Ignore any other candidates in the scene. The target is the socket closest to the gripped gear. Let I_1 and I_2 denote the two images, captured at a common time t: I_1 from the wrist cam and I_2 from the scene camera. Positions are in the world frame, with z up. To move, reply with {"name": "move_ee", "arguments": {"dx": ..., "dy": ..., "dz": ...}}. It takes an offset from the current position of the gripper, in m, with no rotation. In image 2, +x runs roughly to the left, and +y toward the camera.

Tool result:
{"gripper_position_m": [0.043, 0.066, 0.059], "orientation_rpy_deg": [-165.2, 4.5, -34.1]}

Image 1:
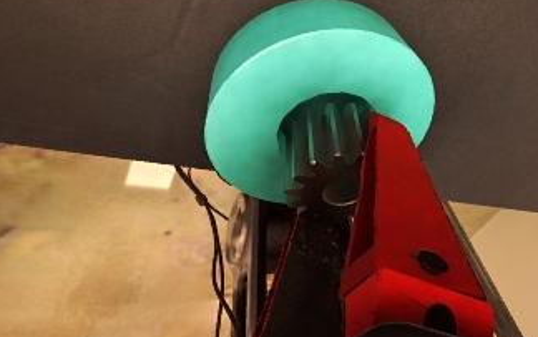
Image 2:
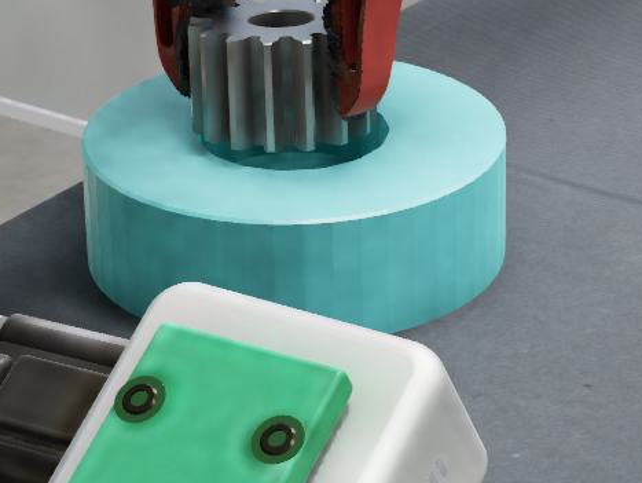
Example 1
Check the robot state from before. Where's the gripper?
[0.043, 0.066, 0.059]
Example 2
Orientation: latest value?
[-165.2, 4.5, -34.1]
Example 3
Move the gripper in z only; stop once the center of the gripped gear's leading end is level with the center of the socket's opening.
{"name": "move_ee", "arguments": {"dx": 0.000, "dy": 0.000, "dz": -0.002}}
